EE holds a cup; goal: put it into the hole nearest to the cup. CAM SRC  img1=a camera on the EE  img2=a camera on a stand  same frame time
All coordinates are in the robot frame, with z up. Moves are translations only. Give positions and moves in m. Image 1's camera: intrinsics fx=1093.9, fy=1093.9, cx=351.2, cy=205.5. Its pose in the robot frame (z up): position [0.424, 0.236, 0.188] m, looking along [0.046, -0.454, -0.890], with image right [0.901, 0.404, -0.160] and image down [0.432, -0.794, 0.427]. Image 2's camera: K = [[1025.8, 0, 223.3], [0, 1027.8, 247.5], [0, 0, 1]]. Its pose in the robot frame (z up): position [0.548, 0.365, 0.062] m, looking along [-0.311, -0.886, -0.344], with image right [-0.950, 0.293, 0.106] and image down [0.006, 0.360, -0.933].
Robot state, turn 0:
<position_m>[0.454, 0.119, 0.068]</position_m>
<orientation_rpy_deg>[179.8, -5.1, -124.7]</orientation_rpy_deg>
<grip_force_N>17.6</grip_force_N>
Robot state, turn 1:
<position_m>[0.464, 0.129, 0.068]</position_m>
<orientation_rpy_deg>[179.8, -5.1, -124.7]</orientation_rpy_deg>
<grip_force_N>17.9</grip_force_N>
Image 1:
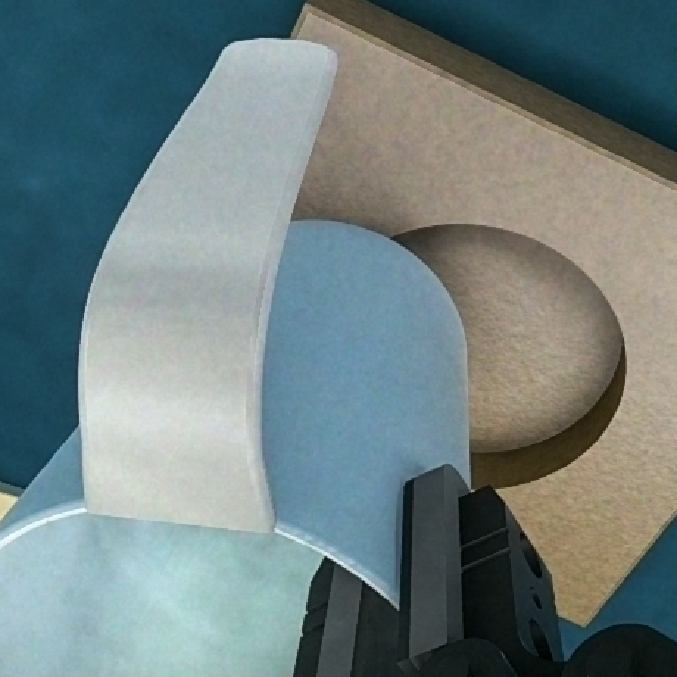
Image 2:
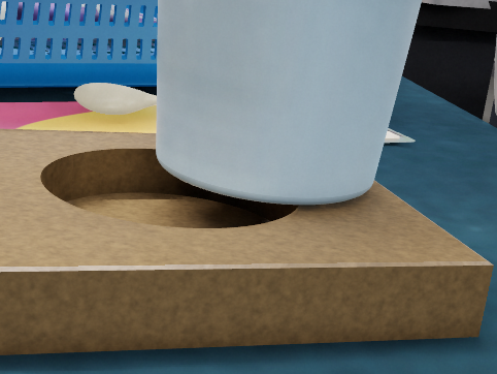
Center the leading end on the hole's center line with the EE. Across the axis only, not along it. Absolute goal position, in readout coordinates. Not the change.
[0.494, 0.138, 0.068]
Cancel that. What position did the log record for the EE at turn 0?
[0.454, 0.119, 0.068]
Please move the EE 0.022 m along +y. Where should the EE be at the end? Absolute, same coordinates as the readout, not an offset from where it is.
[0.464, 0.151, 0.068]
